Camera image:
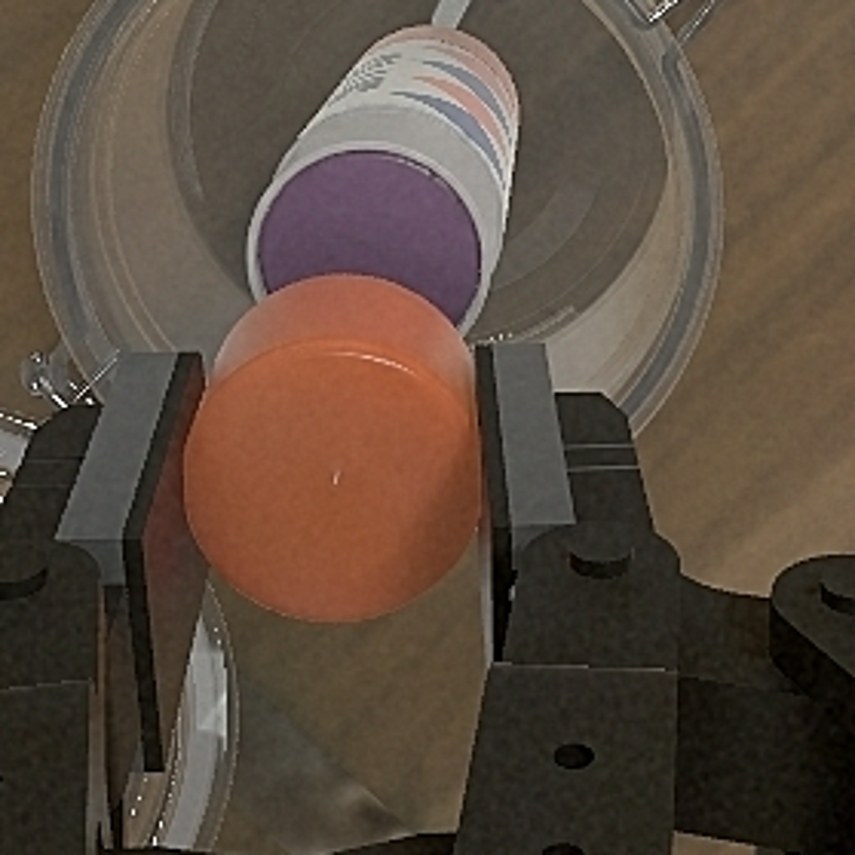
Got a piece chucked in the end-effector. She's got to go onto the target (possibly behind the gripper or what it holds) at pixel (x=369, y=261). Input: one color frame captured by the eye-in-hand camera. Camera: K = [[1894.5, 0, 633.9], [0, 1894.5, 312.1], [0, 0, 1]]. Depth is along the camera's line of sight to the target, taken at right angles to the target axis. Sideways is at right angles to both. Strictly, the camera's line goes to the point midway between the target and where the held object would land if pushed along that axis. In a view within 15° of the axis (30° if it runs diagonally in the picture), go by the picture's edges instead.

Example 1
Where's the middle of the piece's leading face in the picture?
(345, 405)

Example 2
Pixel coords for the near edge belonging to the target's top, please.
(412, 148)

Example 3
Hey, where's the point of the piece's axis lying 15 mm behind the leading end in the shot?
(338, 452)

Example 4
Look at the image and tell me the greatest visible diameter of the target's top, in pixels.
247

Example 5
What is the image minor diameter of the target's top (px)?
234

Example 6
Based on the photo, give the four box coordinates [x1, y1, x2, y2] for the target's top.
[245, 141, 491, 378]

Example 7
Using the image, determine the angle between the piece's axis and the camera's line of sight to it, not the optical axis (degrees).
17

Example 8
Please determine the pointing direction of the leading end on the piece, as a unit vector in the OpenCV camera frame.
[-0.10, -0.24, 0.96]

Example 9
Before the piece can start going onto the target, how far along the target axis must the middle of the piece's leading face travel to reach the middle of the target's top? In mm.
Hard to tell from nearly end-on: about 3 to 23 mm. A look from the side would settle it.

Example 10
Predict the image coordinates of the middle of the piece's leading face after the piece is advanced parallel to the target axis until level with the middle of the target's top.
(352, 386)

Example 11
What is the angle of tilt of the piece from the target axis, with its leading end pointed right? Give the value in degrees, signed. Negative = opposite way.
-3

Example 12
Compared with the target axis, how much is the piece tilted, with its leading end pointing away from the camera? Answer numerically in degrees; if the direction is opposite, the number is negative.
+2

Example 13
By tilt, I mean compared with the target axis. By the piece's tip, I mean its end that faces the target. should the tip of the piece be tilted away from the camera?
no

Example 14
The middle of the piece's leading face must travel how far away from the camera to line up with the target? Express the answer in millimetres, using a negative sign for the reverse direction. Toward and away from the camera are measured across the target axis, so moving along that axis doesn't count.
-13
